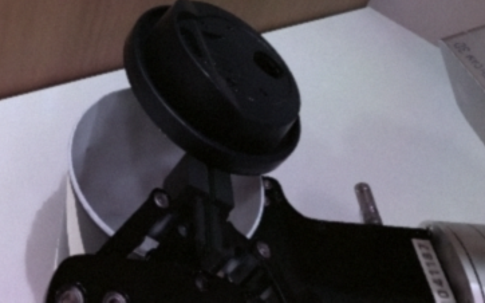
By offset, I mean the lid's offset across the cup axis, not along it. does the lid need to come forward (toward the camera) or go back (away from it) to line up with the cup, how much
forward, 23.3 mm
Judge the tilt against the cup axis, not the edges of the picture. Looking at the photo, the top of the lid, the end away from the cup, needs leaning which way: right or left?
left
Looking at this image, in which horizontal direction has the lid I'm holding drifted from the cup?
To the right.
